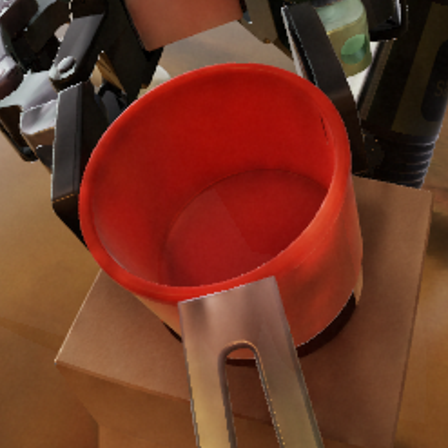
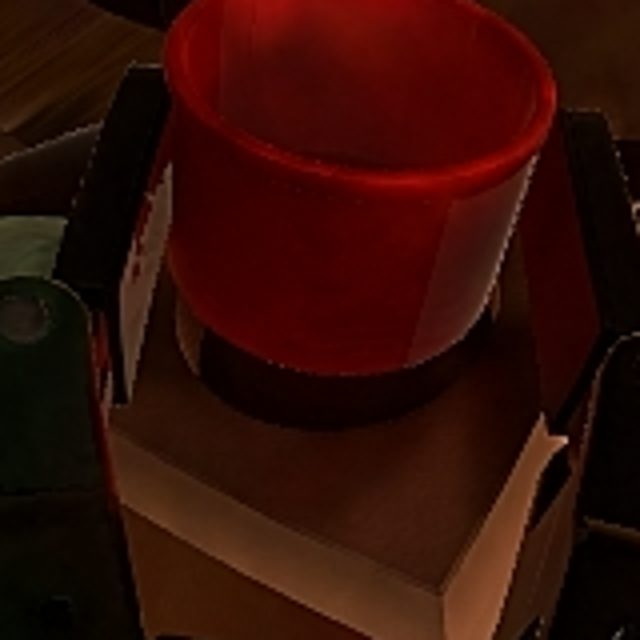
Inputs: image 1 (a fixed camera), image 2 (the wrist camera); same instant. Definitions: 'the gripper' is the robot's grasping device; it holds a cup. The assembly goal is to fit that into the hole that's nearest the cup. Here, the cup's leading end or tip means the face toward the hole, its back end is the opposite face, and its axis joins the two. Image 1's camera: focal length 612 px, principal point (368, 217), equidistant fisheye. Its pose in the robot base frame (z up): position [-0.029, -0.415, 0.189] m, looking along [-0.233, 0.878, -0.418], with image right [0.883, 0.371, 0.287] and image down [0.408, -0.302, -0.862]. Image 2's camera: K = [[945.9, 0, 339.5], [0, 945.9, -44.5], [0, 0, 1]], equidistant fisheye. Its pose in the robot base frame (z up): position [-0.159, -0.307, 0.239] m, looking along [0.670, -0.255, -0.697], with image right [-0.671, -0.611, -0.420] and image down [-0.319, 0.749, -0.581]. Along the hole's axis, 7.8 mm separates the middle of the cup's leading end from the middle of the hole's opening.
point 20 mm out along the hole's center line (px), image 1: (251, 215)
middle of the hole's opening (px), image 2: (334, 291)

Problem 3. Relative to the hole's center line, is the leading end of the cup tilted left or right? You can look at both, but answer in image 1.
right
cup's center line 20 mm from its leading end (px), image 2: (347, 149)
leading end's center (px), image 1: (254, 256)
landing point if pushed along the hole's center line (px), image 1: (256, 275)
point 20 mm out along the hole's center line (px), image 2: (318, 204)
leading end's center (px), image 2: (330, 252)
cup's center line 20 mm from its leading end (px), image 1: (229, 210)
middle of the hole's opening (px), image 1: (255, 270)
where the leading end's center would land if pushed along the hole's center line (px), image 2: (336, 284)

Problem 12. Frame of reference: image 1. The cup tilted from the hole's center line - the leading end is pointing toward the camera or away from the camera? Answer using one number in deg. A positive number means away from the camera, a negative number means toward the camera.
+8

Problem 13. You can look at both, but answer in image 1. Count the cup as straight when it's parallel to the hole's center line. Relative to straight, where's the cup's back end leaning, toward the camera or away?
It's leaning toward the camera.

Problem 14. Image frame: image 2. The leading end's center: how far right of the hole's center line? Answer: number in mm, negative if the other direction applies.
+0.5

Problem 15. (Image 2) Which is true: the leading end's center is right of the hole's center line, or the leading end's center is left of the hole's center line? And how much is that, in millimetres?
right, 0.5 mm
